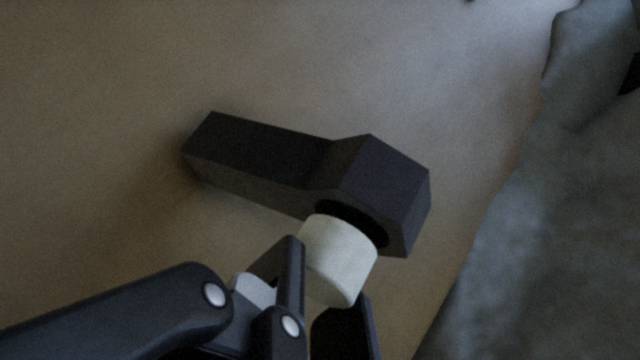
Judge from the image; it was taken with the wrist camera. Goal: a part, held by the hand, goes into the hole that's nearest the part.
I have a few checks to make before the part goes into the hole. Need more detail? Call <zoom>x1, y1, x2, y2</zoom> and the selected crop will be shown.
<zoom>250, 150, 450, 350</zoom>
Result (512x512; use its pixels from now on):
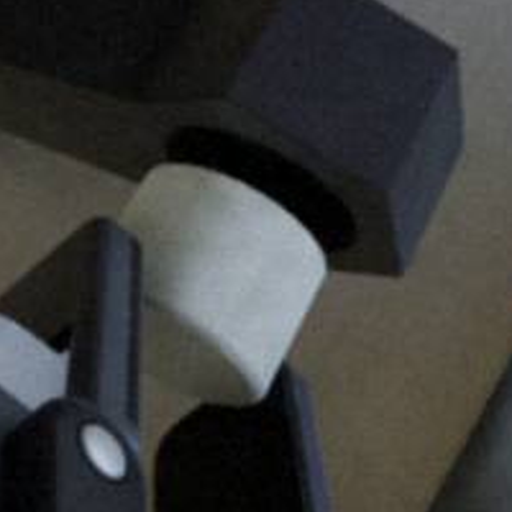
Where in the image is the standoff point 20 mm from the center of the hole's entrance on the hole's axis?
[190, 315]
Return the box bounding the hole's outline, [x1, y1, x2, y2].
[165, 126, 357, 252]
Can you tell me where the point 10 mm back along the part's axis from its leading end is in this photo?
[196, 293]
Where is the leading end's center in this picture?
[232, 228]
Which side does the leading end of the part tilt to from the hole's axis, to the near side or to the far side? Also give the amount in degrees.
4° to the far side
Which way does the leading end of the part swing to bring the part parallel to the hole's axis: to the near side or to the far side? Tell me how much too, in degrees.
4° to the near side
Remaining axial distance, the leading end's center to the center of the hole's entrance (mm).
9.7 mm
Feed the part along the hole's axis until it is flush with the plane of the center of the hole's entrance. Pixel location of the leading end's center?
[266, 167]
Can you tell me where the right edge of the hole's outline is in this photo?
[353, 244]
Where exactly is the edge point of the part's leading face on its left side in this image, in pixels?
[145, 178]
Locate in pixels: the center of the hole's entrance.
[258, 191]
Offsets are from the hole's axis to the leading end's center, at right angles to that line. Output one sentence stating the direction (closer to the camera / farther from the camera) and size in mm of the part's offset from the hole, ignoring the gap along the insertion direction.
The part is 8.7 mm closer to the camera.
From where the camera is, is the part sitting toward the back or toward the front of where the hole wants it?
front
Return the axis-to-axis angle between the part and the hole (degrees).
4
